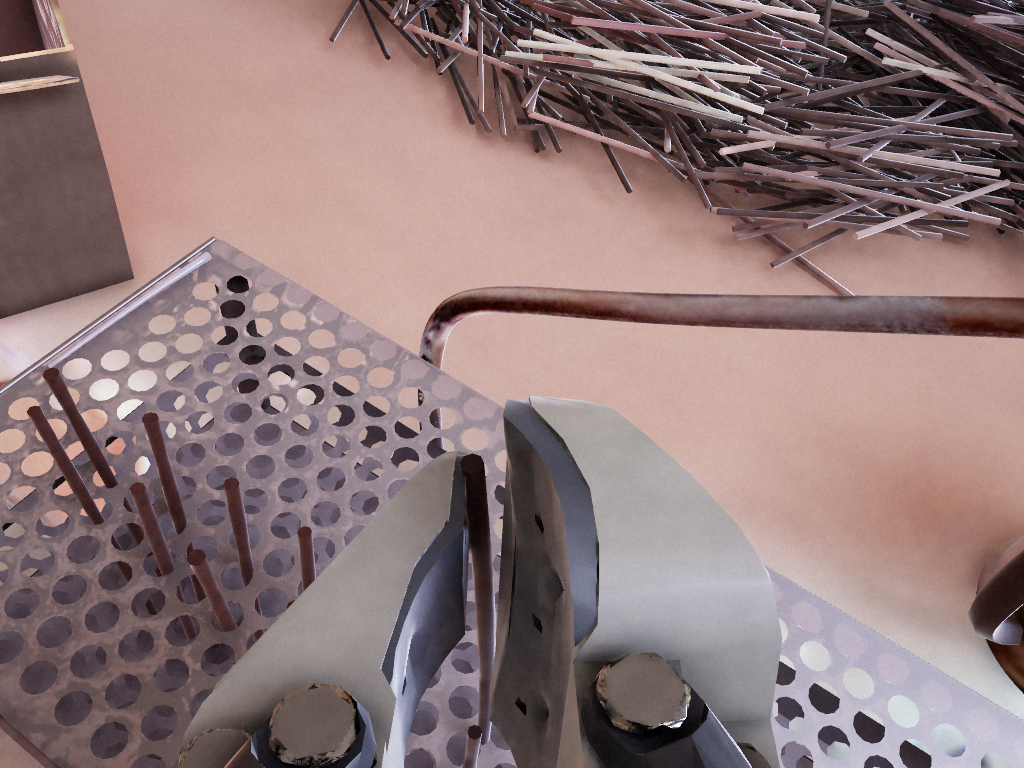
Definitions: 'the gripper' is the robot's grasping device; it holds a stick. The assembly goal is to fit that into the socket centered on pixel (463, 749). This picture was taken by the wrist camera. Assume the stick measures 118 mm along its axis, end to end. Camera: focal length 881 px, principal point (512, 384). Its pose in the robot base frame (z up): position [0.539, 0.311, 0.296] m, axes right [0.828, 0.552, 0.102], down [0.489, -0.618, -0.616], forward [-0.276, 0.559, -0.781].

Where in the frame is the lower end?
(483, 738)
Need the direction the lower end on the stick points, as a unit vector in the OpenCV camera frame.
[-0.01, 0.61, 0.79]
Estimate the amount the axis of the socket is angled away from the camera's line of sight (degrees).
16°
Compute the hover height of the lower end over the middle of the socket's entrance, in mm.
1 mm
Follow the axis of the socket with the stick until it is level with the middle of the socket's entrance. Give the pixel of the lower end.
(483, 740)
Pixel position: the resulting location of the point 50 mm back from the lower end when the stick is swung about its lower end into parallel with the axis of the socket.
(503, 658)
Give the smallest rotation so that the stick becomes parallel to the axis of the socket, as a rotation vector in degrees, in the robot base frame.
[-3, 4, 0]
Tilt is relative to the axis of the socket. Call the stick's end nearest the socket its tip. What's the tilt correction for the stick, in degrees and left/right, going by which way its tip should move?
5° left
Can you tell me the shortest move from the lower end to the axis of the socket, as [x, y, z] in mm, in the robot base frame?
[-2.5, -4.3, 0.0]
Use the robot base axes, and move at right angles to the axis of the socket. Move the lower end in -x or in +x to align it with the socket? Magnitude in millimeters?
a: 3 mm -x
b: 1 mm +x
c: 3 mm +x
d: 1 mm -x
a
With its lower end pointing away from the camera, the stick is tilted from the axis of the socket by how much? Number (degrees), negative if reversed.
1
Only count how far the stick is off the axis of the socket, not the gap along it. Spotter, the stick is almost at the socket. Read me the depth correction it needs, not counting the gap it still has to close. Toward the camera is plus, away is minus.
+3 mm
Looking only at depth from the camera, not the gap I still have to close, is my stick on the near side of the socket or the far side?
It's on the far side.
